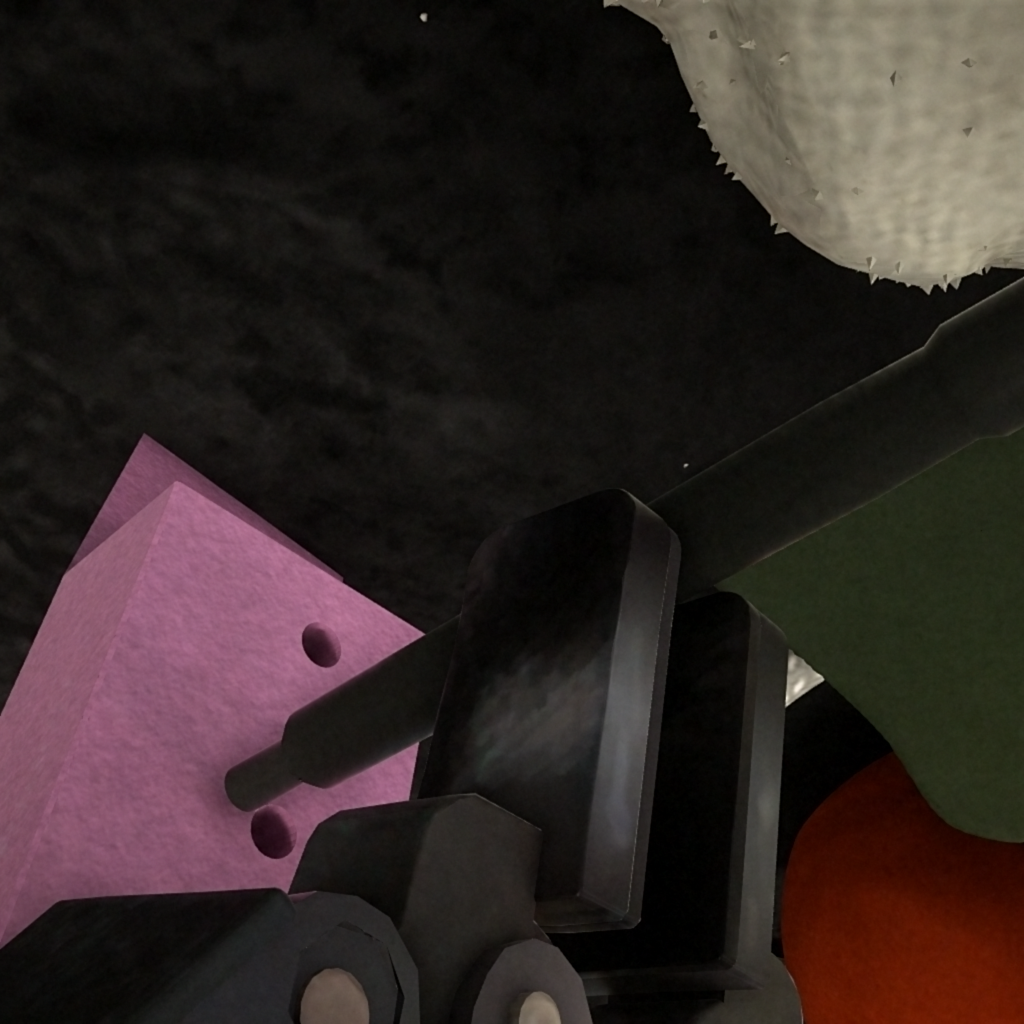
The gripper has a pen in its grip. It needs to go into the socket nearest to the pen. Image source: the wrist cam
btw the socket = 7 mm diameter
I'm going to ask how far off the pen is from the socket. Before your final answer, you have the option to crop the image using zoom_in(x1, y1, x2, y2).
zoom_in(20, 530, 460, 970)
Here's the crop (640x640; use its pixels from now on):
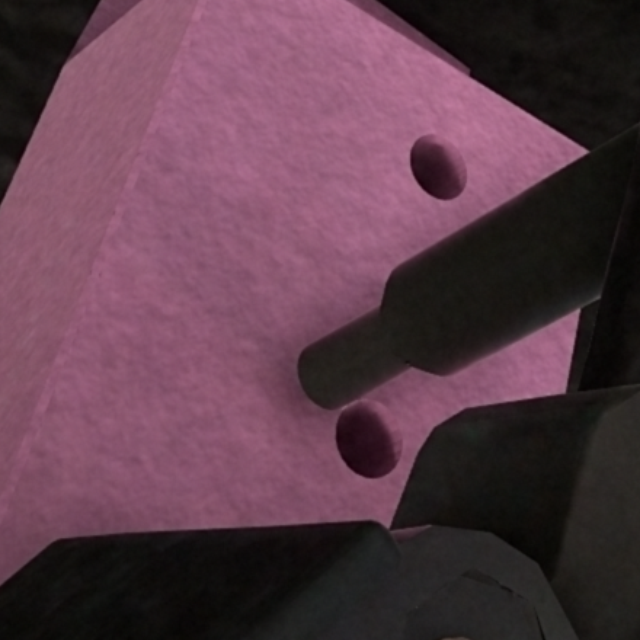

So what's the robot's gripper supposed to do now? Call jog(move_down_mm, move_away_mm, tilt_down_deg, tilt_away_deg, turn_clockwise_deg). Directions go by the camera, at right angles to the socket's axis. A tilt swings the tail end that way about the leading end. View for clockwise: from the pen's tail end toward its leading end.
jog(6.4, 5.7, 2, -8, 0)
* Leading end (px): (325, 375)
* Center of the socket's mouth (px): (369, 438)
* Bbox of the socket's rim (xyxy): [335, 398, 402, 478]
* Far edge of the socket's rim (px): (398, 423)
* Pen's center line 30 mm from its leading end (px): (581, 233)
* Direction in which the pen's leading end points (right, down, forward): [-0.75, 0.47, 0.46]
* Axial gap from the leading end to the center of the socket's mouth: 5.6 mm
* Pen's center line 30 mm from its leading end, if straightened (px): (551, 259)
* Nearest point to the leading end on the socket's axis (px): (406, 421)
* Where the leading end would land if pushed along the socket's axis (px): (289, 394)
